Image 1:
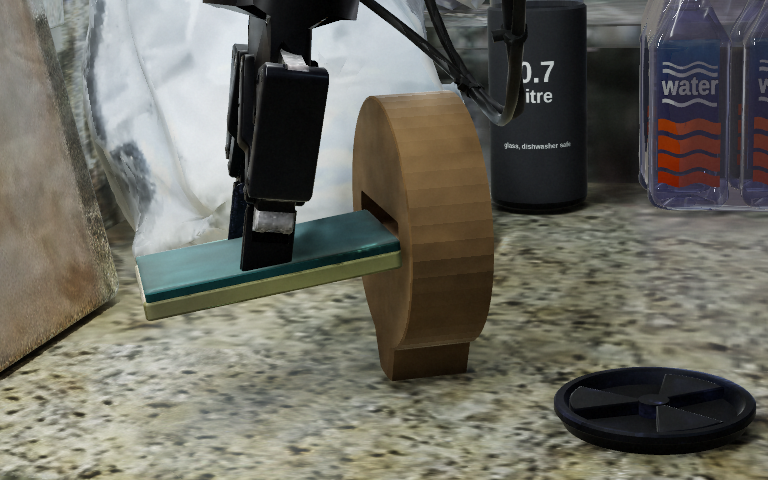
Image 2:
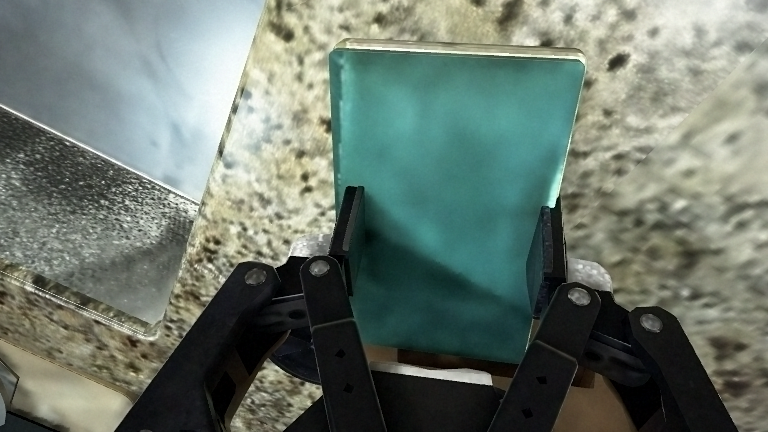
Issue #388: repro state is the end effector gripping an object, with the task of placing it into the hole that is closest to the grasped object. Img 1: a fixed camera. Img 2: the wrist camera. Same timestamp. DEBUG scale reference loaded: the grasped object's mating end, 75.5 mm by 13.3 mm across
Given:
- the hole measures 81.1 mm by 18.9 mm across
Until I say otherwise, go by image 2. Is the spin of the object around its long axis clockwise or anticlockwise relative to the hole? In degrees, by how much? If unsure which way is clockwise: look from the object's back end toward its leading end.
0 degrees
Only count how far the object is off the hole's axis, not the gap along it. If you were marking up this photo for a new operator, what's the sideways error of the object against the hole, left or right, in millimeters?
Left, 25 mm
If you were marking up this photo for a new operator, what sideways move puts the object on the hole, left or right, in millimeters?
Right, 25 mm
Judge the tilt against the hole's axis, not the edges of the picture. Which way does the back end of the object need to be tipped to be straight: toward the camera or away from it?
The back end needs to be tipped toward the camera.
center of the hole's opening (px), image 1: (379, 223)
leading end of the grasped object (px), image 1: (384, 236)
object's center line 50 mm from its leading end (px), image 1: (283, 258)
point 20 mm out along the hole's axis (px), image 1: (339, 227)
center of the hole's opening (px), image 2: (491, 355)
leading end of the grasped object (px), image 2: (432, 342)
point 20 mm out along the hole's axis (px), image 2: (497, 323)
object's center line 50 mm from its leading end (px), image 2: (439, 241)
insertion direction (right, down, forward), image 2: [0.02, 0.80, 0.60]
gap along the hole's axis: 3 mm
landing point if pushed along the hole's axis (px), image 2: (431, 346)
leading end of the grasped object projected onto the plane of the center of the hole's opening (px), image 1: (390, 235)
